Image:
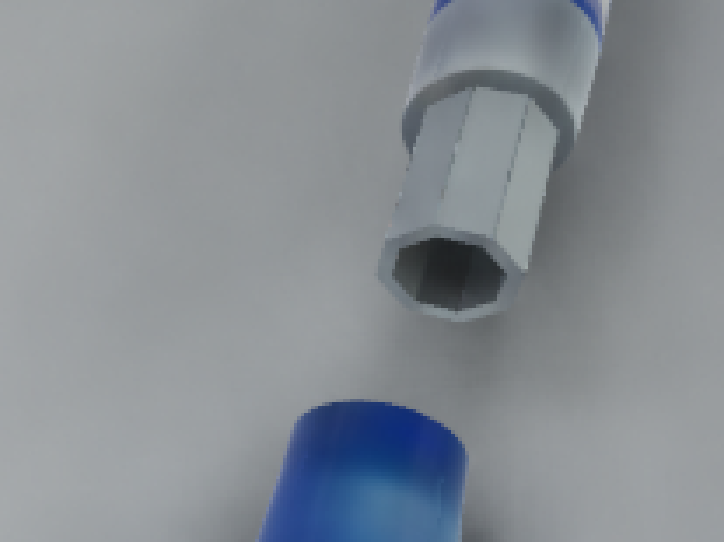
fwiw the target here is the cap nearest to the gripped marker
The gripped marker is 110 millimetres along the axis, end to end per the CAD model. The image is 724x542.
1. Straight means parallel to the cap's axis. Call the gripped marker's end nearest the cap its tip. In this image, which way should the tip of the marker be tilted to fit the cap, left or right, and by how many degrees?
Right, 3 degrees

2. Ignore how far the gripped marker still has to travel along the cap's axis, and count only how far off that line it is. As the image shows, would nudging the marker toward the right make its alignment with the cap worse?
Yes

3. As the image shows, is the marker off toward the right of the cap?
Yes

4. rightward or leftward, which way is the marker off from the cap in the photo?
rightward

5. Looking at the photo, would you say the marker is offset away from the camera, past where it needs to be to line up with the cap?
No

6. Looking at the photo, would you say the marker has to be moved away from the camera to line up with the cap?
Yes
